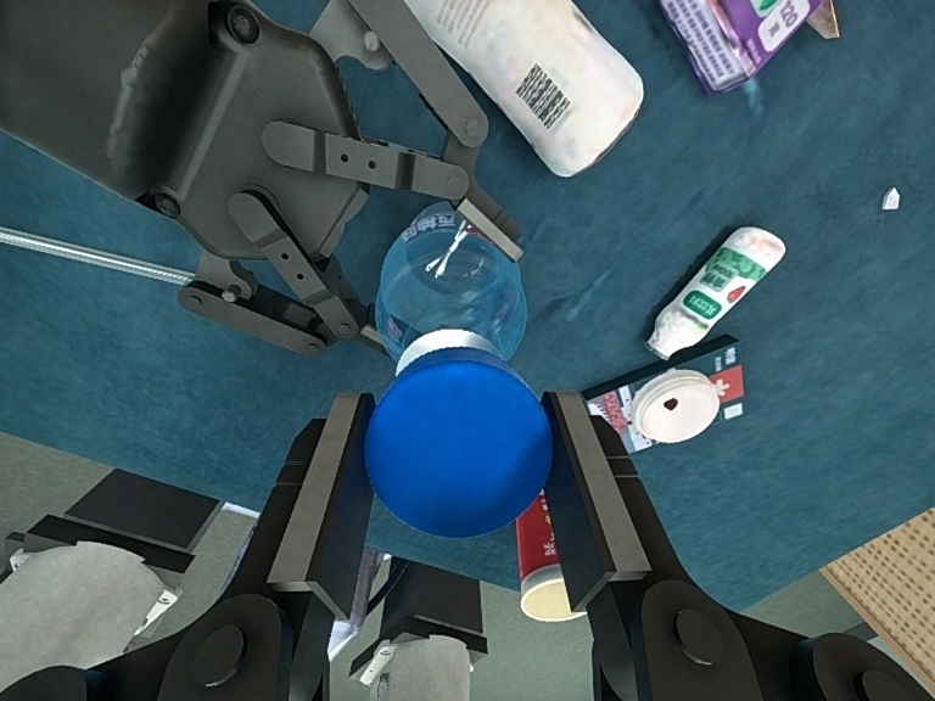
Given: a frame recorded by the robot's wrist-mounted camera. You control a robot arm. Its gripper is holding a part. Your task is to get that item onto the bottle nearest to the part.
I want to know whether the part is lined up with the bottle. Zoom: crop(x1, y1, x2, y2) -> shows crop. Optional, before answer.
crop(370, 240, 650, 520)
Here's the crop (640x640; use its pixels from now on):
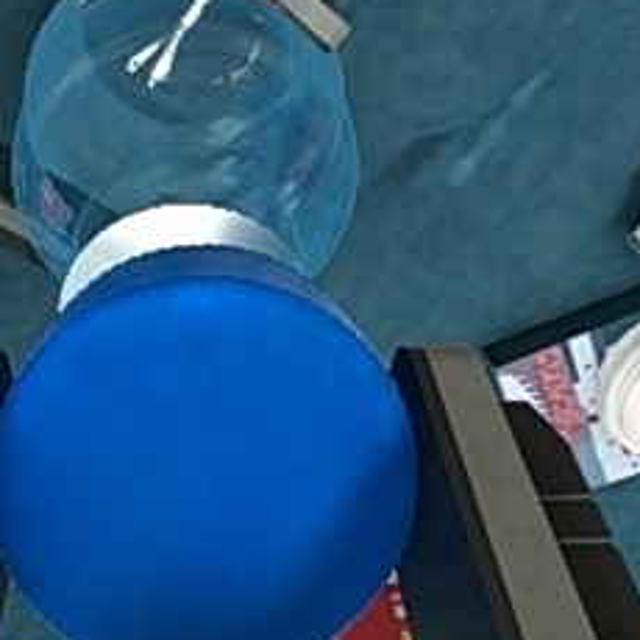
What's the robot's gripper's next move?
Swing the part's back end 19° away from the viewer, pivoting on its leading end. Shift the part 0.0015 m to the left and 0.0034 m toward the viewer. Then push it straight on.
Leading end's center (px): [201, 413]
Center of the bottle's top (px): [188, 320]
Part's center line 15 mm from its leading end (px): [204, 469]
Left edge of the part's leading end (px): [26, 417]
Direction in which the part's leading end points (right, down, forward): [-0.05, -0.16, 0.99]
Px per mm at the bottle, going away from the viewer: 6.4
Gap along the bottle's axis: 0.0145 m
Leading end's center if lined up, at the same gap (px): [188, 390]
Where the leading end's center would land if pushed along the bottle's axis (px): [199, 341]
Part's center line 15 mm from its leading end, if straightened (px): [204, 512]
